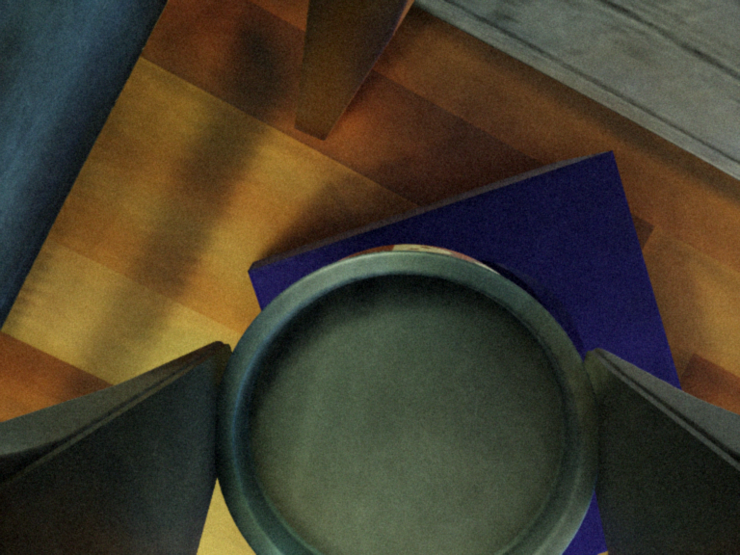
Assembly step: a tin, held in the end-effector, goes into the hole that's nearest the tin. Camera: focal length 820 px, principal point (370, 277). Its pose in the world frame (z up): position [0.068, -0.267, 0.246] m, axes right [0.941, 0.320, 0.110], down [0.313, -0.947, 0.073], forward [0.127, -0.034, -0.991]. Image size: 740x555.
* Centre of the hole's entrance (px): (468, 382)
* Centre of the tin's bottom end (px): (408, 392)
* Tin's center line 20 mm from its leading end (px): (405, 422)
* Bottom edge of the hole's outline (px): (467, 503)
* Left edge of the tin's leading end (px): (260, 389)
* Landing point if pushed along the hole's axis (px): (385, 361)
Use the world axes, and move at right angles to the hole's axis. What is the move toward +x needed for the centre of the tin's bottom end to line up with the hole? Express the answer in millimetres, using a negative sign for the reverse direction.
22.3
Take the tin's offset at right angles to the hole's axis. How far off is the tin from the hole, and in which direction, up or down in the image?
5.9 mm up
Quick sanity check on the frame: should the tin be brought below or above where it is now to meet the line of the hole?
Below
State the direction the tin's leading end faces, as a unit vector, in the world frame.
[0.15, 0.11, -0.98]
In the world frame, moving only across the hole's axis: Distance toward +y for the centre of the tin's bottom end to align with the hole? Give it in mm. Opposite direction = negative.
1.3
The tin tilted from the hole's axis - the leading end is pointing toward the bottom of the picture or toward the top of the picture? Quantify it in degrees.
3° up
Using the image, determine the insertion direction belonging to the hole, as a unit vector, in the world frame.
[0.00, 0.00, -1.00]
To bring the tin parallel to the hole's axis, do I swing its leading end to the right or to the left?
Left
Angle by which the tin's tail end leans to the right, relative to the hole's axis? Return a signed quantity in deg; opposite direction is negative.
-10
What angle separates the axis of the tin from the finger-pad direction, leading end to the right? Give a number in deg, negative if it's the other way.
0
